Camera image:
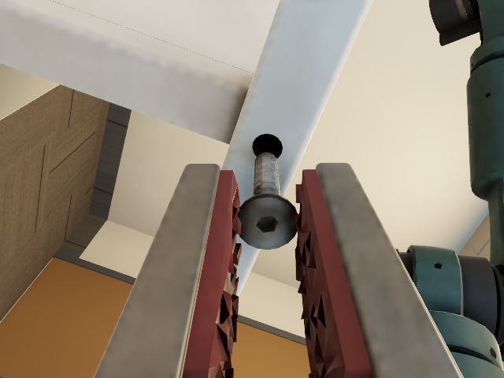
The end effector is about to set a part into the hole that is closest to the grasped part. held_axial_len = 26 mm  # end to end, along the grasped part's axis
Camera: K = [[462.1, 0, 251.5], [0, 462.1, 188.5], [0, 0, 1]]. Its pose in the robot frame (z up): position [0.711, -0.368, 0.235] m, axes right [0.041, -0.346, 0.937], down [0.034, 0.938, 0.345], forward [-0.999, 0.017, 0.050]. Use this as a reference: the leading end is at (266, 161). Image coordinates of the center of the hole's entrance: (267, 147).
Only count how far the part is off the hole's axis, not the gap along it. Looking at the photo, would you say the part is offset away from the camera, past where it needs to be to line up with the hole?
Yes

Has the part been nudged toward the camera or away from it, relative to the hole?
Away from it

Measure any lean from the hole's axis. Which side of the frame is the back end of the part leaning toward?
Right

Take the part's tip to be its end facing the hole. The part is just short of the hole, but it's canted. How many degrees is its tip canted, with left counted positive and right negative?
+5.9°
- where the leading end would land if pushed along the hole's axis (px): (266, 160)

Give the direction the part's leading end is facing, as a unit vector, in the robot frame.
[-0.91, -0.40, -0.09]
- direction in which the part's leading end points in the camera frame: [0.02, -0.44, 0.90]
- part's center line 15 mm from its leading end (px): (266, 193)

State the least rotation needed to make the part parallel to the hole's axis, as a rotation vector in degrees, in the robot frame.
[-3, 4, 7]

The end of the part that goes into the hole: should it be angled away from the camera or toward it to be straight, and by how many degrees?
Toward the camera, 6.8°

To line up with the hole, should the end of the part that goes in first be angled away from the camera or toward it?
toward
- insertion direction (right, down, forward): [0.15, -0.52, 0.84]

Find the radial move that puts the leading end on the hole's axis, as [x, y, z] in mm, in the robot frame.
[1.5, -2.4, -0.8]
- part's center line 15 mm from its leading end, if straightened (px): (256, 199)
